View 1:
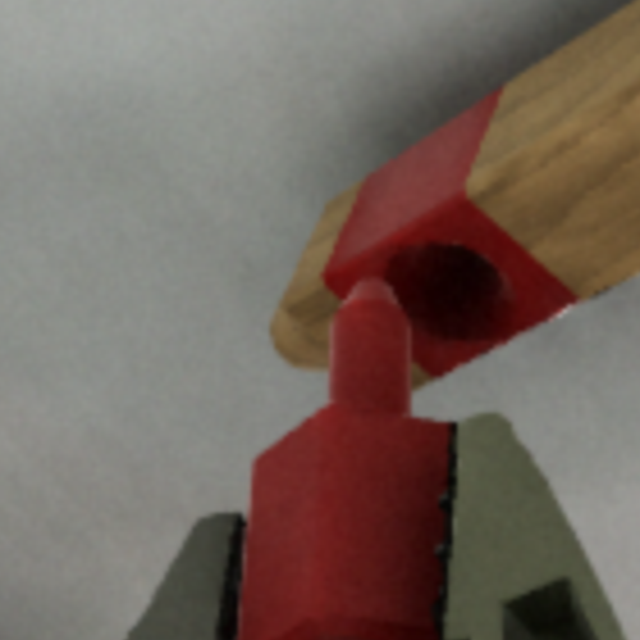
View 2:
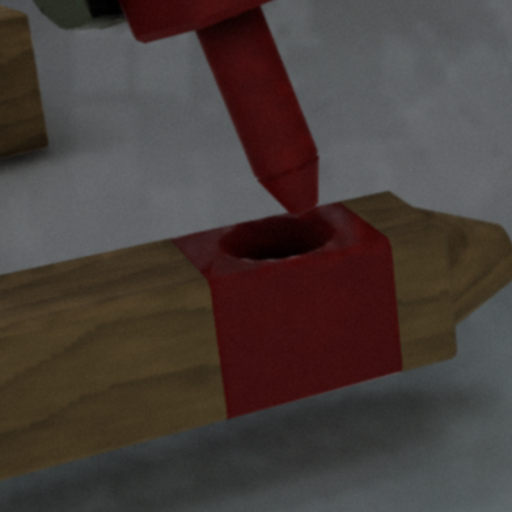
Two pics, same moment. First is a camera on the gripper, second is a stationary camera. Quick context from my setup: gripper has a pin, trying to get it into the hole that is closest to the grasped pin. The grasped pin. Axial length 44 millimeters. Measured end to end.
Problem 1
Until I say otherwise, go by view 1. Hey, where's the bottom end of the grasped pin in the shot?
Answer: x=371, y=289

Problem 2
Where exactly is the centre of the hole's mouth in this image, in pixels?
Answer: x=450, y=292

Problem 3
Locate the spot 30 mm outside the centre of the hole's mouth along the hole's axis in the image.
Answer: x=353, y=545

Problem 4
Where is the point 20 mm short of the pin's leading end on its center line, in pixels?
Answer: x=367, y=455

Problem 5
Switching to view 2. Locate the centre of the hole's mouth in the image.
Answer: x=276, y=238

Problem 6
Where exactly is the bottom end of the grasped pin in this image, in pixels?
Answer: x=304, y=209

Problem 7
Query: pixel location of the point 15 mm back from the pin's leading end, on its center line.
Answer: x=251, y=75

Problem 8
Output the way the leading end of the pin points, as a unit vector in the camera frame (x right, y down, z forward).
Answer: [0.33, 0.91, 0.26]

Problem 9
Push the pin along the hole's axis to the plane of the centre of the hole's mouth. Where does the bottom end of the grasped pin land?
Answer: x=309, y=254

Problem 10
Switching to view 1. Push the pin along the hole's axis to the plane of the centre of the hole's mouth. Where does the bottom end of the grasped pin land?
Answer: x=387, y=251

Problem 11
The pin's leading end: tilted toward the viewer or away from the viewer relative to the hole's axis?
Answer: away

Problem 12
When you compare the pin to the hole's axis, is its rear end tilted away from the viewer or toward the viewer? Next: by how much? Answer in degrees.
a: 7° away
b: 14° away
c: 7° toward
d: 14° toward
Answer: c

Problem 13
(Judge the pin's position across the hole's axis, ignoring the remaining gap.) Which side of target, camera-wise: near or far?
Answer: Near.

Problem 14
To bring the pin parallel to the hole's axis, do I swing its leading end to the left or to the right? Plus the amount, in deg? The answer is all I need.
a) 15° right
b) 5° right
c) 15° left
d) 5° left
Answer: a

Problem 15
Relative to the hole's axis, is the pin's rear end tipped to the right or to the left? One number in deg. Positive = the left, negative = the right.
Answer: -15

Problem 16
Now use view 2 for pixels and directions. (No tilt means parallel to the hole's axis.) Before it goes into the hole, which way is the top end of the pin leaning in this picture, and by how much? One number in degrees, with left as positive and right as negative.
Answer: 15°
